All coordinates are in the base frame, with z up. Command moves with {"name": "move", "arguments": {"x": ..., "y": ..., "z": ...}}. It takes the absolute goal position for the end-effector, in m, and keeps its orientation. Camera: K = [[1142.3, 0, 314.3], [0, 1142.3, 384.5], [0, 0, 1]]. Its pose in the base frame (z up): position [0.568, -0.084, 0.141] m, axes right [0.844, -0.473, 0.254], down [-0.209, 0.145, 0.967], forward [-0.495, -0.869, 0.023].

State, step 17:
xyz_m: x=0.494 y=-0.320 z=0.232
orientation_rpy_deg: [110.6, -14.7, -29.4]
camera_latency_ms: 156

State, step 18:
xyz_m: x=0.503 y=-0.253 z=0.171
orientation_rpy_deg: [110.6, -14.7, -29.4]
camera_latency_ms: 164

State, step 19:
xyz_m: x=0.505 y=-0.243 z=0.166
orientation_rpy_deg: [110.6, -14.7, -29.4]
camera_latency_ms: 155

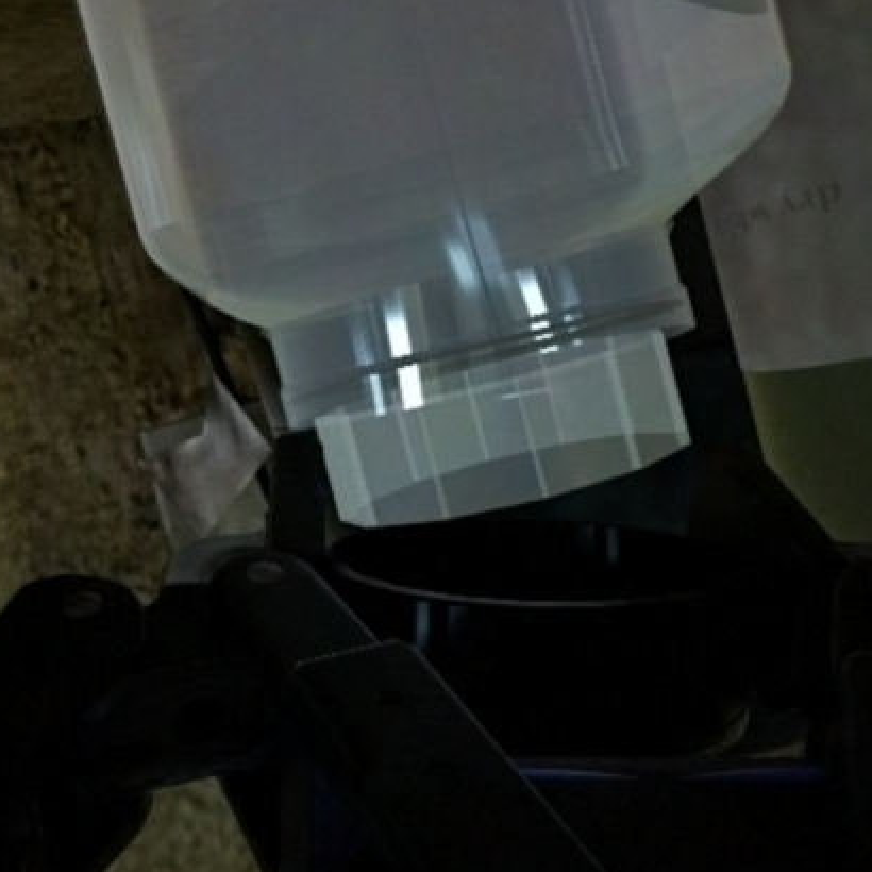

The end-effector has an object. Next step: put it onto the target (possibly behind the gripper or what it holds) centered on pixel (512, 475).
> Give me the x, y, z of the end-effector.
x=0.505 y=-0.243 z=0.166
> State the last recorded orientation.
[110.6, -14.7, -29.4]
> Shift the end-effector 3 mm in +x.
{"name": "move", "arguments": {"x": 0.508, "y": -0.243, "z": 0.166}}
